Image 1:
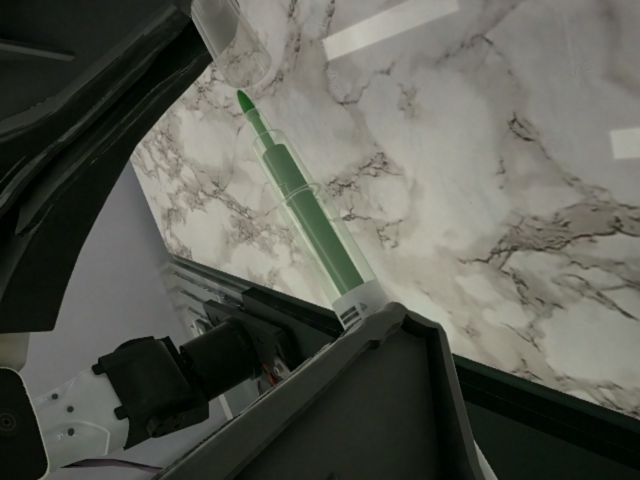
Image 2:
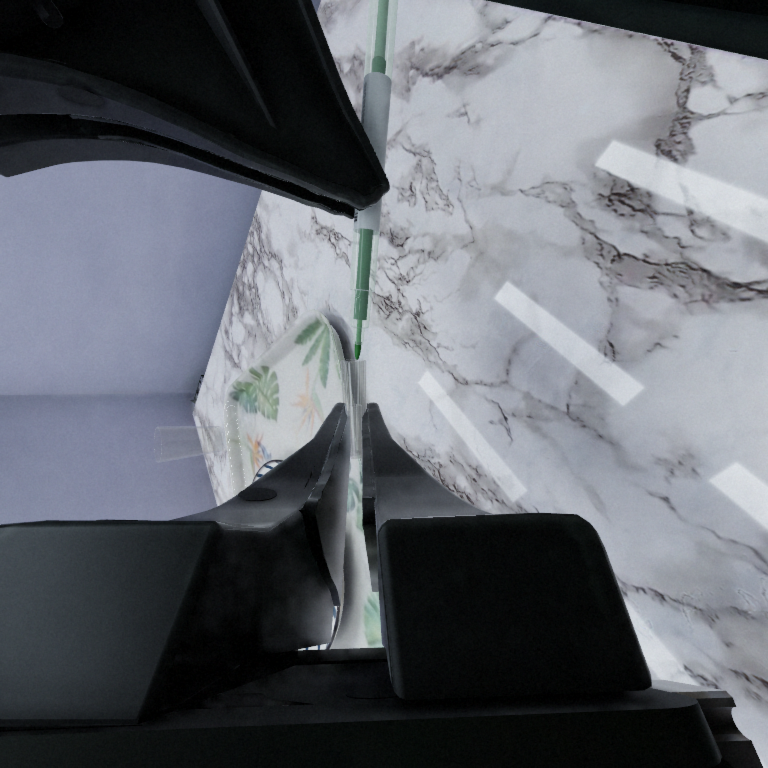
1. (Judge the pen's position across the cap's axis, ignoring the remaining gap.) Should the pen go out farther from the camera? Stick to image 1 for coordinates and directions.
No
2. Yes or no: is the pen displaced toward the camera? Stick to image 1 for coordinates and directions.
No
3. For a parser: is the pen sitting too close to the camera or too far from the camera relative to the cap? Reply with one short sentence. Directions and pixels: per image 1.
It is too far from the camera.
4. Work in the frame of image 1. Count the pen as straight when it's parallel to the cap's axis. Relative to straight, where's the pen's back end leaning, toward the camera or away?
It's leaning away from the camera.
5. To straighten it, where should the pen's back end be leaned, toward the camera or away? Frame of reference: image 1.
It should be leaned toward the camera.
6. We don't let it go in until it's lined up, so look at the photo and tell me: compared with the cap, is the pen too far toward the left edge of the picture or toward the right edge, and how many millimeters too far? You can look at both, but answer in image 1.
Toward the left edge, 3.9 mm
